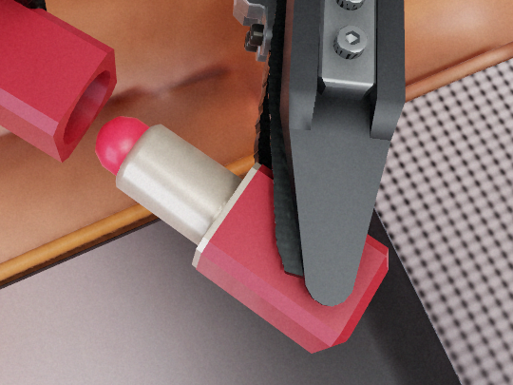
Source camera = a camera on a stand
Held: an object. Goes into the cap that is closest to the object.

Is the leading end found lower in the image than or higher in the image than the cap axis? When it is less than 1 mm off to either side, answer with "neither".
Lower

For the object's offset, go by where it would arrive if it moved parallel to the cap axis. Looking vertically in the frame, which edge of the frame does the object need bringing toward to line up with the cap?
The top edge

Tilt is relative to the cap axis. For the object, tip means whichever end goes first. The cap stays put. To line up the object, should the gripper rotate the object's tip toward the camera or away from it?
Rotate the tip 2° toward the camera.

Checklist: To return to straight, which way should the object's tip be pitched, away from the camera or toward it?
The tip should be pitched 2° toward the camera.

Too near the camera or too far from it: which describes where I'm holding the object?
Too far from it.

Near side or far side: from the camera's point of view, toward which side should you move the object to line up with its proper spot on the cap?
Near side

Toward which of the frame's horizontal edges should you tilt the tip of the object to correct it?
Toward the bottom edge

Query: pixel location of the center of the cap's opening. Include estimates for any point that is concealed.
(87, 107)

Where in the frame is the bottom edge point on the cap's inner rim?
(65, 144)

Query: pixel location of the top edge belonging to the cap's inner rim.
(109, 70)

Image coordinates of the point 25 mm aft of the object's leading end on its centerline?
(203, 201)

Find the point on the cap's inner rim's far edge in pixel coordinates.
(95, 113)

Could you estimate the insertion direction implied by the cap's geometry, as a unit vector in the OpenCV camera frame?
[-0.85, -0.48, 0.21]

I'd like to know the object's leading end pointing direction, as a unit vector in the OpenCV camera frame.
[-0.81, -0.53, 0.25]

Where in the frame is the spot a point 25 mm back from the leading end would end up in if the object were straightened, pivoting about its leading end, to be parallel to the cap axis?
(209, 193)

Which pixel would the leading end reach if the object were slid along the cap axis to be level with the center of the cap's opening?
(88, 122)
